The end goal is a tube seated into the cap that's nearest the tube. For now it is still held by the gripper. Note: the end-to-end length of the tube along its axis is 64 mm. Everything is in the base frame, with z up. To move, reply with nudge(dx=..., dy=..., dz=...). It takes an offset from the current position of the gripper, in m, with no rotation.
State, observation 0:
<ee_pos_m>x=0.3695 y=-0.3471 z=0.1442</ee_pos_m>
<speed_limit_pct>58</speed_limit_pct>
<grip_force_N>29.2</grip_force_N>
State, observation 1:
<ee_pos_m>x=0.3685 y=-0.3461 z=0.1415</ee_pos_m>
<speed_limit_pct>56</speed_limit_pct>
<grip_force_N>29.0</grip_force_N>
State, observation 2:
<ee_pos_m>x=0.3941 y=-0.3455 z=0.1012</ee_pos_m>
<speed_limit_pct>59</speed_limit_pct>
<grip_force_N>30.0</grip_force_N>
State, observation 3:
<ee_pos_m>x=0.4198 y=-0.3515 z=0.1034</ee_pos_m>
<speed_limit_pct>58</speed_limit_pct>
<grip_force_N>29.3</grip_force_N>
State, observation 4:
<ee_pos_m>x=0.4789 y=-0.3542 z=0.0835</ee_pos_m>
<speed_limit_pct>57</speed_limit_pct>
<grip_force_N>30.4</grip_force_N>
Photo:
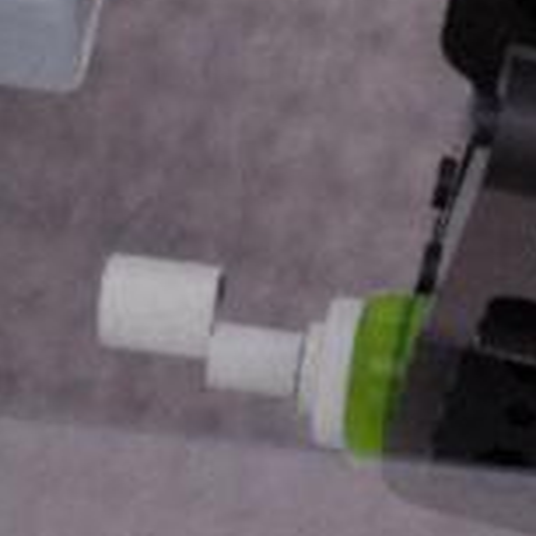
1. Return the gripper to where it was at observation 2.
nudge(dx=-0.0848, dy=0.0087, dz=0.0177)
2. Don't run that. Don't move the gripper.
nudge(dx=0.0000, dy=0.0000, dz=0.0000)
